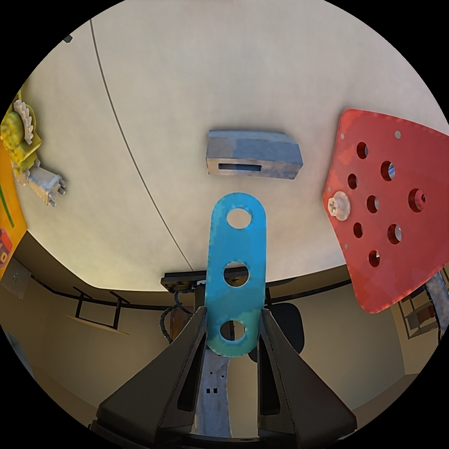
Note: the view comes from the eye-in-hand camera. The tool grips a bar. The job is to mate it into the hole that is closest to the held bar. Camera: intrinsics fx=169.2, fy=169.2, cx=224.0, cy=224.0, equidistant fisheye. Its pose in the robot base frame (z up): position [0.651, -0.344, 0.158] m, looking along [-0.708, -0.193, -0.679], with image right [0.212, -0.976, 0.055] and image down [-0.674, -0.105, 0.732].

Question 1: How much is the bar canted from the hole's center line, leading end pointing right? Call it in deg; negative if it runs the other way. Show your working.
Leading end at [239, 194]
50 mm back along its center line: [236, 270]
If it were straight, that would be at [237, 270]
The difference has a component of 1.3 px left
At about 1.69 px/mm, that's 1.3 / 1.69 = 0.8 mm
Its back end leans asin(0.8 / 50) = 1° that way, so its leading end points right
So: 1
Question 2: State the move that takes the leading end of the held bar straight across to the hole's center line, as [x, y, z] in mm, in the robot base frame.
[-4.3, -1.5, -2.2]
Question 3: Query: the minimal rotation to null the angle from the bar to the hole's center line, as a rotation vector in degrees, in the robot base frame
[1, 0, 0]
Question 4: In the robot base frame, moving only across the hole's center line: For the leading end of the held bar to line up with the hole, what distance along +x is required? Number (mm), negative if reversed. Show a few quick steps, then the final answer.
Move right ≈ 0.1 mm, along [0.26, -0.96, 0.13]
Move farther from the camera ≈ 5.0 mm, along [-0.85, -0.29, -0.43]
x: 0.1 × 0.26 + 5.0 × -0.85 = -4.2 mm
So: -4.2
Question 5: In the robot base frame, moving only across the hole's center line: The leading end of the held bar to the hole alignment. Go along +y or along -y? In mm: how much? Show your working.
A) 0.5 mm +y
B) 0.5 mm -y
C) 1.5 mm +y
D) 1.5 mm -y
Move right ≈ 0.1 mm, along [0.26, -0.96, 0.13]
Move farther from the camera ≈ 5.0 mm, along [-0.85, -0.29, -0.43]
y: 0.1 × -0.96 + 5.0 × -0.29 = -1.5 mm
So: D
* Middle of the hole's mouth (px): [239, 167]
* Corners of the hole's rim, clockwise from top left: [217, 163], [262, 165], [260, 171], [218, 169]
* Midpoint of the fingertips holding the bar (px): [233, 314]
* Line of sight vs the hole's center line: 54°
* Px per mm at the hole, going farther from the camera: 0.8
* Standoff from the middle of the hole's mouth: 26.2 mm
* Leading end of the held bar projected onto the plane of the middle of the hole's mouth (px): [239, 163]
